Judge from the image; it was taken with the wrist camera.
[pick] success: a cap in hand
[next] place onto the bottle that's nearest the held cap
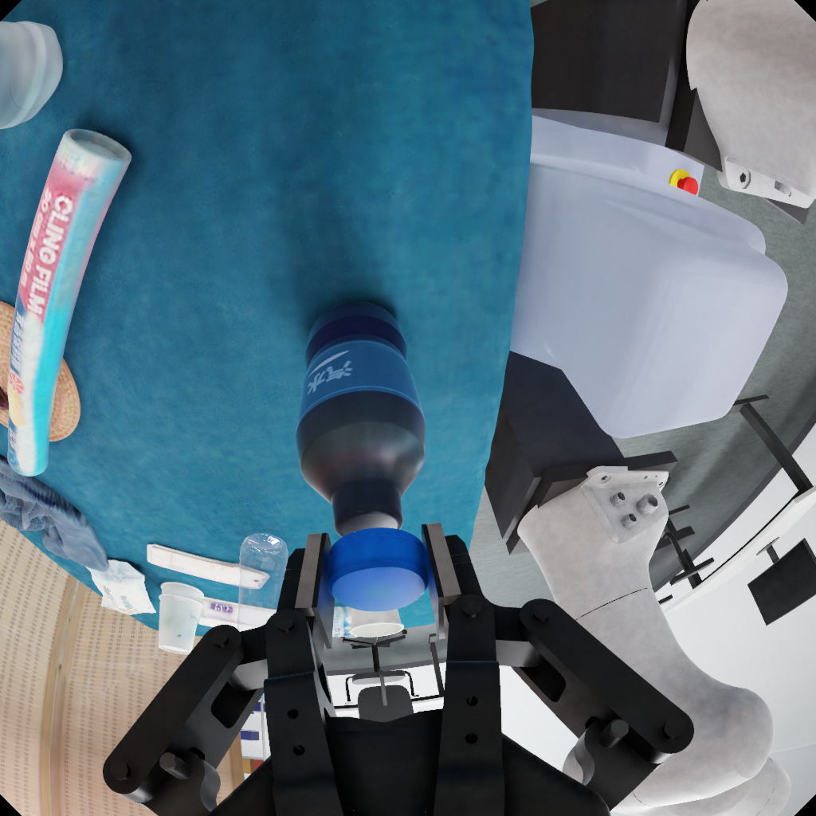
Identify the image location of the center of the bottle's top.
(369, 528)
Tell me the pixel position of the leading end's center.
(377, 556)
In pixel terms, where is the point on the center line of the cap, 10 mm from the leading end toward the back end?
(378, 579)
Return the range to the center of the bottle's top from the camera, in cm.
15.7 cm
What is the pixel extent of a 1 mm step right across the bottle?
2.5
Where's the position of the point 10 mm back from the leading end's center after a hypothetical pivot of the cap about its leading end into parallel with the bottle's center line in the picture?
(380, 581)
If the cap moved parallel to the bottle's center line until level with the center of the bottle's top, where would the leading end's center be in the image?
(372, 517)
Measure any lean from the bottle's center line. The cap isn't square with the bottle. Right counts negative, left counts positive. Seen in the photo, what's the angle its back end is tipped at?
2.0°
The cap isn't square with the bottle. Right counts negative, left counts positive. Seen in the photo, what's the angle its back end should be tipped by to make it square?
-2.0°
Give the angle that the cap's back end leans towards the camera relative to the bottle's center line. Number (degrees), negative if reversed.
11.1
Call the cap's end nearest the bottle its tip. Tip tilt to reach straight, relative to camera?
11.1° toward the camera.
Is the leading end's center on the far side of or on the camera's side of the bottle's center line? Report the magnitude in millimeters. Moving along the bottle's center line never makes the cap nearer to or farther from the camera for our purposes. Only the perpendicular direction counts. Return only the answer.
camera's side, 8.5 mm
